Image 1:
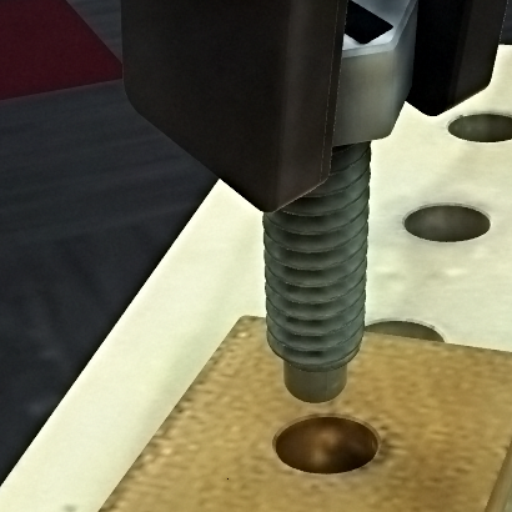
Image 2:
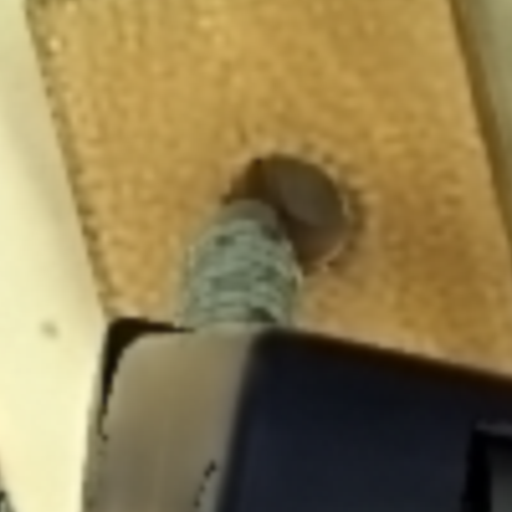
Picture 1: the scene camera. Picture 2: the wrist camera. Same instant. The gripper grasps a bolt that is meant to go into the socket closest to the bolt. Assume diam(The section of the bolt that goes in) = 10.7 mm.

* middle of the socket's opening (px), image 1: (326, 442)
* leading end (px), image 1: (315, 381)
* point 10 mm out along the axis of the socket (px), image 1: (325, 370)
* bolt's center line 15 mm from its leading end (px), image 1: (315, 289)
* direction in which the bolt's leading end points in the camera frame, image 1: [0.05, 0.61, 0.79]
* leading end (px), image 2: (247, 231)
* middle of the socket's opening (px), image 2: (284, 218)
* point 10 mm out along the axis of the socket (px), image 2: (261, 248)
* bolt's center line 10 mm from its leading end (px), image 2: (241, 286)
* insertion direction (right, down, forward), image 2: [0.29, -0.17, 0.94]
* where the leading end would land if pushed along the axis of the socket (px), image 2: (265, 209)
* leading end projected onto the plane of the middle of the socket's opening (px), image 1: (316, 435)

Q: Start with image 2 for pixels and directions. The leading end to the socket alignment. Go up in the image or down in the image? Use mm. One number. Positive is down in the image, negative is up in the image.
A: 0.8

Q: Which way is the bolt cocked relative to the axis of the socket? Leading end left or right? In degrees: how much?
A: 9° left

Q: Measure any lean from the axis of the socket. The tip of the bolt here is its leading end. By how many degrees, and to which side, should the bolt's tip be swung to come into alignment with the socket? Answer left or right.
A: 9 degrees, right

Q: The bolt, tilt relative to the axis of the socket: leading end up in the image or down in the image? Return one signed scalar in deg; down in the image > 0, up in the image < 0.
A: -13

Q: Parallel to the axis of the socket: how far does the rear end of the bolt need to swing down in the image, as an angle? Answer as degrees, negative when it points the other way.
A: -13

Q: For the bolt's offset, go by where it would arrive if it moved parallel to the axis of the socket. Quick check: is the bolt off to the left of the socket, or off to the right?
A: It's off to the left.

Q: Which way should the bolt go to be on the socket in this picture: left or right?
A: right
